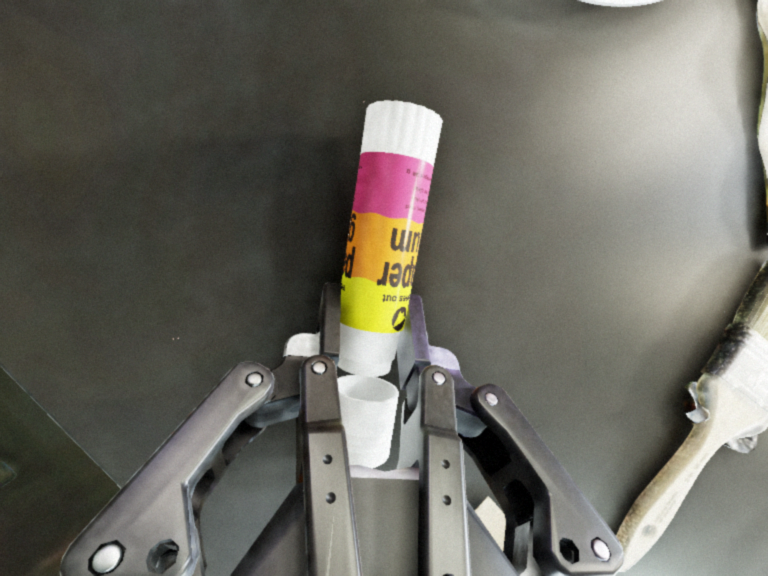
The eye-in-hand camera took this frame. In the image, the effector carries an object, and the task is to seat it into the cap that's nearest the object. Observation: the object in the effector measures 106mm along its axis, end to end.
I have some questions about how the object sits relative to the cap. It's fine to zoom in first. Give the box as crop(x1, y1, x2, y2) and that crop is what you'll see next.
crop(170, 120, 500, 450)
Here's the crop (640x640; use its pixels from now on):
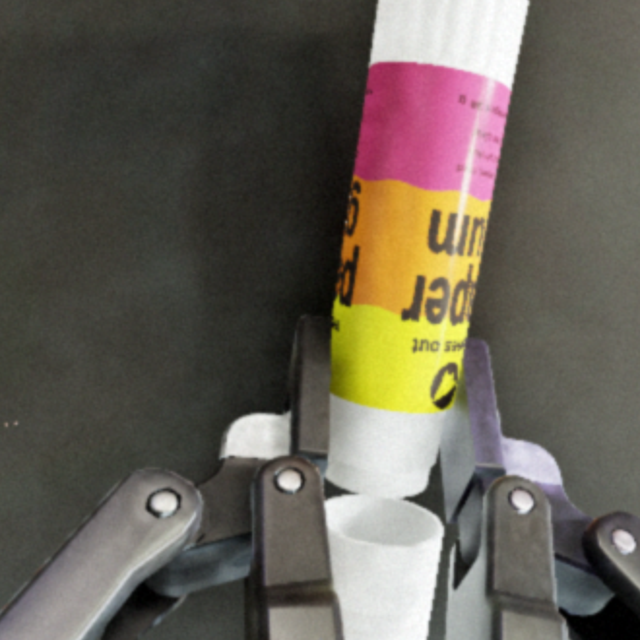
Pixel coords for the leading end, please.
[374, 476]
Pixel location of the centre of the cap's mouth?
[379, 518]
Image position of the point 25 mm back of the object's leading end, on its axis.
[391, 372]
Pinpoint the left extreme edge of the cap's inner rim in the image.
[319, 510]
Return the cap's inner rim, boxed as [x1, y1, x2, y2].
[319, 495, 438, 545]
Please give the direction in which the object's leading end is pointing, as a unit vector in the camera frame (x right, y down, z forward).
[-0.17, 0.97, 0.16]
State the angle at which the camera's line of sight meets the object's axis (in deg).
68
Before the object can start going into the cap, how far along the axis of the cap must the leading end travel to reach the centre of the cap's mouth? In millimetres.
10 mm
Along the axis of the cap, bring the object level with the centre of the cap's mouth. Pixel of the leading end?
[368, 517]
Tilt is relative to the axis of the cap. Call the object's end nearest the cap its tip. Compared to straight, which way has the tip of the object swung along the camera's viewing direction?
Away from the camera
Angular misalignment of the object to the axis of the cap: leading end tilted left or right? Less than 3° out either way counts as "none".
none
